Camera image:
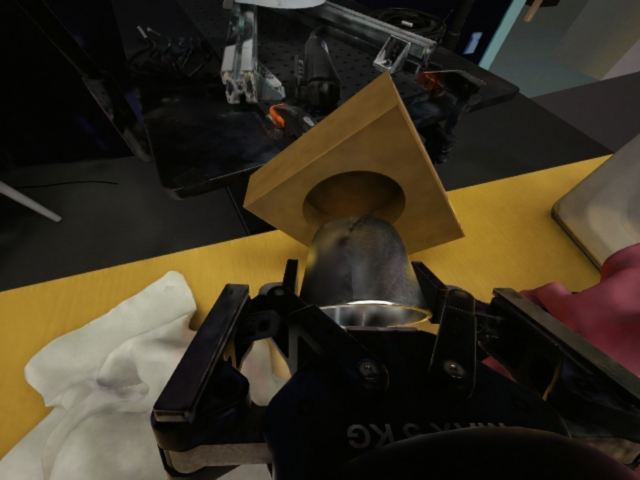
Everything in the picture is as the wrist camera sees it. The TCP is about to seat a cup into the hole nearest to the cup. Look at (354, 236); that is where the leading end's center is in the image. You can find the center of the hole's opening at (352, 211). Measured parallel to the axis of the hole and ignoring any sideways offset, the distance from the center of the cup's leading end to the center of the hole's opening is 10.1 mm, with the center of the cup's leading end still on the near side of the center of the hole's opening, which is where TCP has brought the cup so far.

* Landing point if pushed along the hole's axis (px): (353, 225)

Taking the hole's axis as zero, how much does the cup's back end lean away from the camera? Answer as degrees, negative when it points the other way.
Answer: 6

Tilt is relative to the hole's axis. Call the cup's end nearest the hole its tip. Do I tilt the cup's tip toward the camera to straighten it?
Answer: No.
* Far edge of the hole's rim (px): (355, 238)
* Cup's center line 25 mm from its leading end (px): (356, 270)
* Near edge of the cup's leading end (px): (351, 214)
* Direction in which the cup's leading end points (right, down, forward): [0.01, -0.89, 0.46]
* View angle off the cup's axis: 62°

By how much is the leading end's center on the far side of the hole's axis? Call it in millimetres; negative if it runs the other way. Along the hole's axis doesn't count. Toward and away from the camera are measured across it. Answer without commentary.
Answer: 16.1

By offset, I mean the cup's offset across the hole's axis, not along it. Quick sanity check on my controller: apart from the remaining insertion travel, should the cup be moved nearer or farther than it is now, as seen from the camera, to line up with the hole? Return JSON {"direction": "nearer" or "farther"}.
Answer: {"direction": "nearer"}
